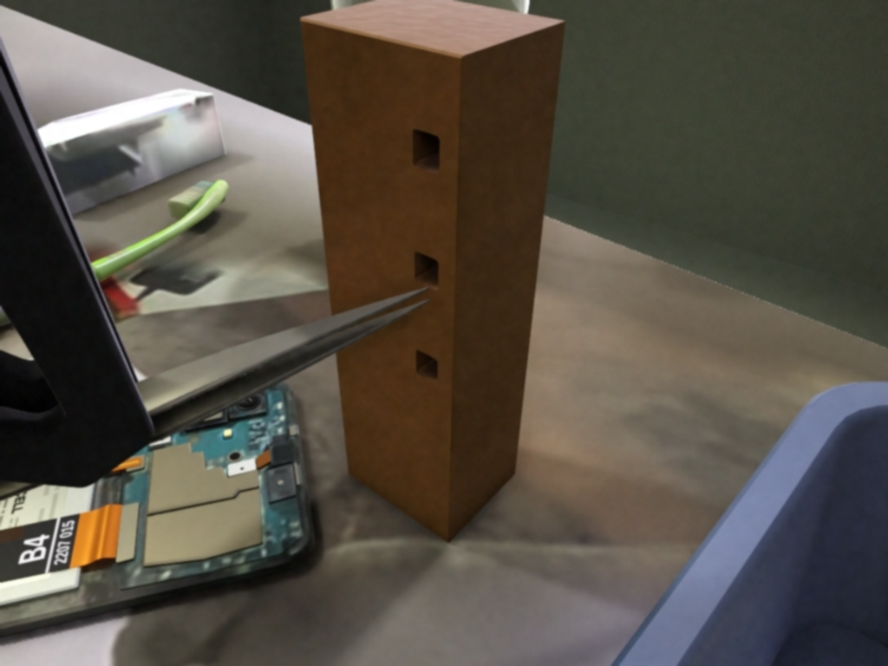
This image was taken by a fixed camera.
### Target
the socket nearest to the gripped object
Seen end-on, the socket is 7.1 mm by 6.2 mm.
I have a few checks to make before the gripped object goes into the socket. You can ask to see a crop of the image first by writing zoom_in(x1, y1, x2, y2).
zoom_in(310, 190, 480, 360)
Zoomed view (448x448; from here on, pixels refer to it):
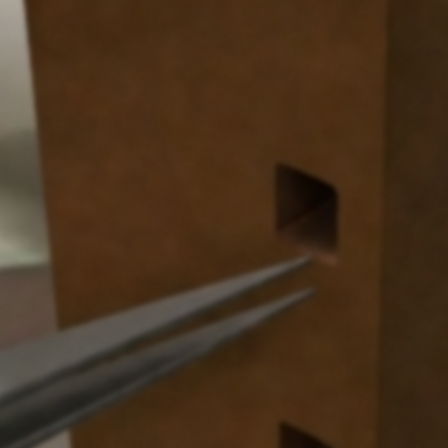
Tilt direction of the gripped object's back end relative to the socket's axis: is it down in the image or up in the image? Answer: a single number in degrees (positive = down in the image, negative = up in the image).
-10
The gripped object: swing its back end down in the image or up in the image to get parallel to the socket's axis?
Down
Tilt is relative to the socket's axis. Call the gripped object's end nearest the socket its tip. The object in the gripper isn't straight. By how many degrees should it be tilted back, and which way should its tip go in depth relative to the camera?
21°, tip away from the camera
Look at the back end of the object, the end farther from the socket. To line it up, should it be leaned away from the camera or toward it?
Toward it
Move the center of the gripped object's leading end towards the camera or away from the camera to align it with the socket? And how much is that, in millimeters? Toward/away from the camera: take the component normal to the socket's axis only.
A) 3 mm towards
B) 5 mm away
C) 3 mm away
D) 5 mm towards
A
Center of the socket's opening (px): (306, 214)
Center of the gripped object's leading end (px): (312, 274)
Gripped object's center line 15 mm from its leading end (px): (134, 349)
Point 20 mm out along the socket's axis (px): (117, 333)
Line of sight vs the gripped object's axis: 71 deg
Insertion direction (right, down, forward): [0.63, -0.46, 0.63]
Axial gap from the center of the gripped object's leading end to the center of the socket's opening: 1 mm
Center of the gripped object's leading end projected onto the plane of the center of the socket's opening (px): (317, 271)
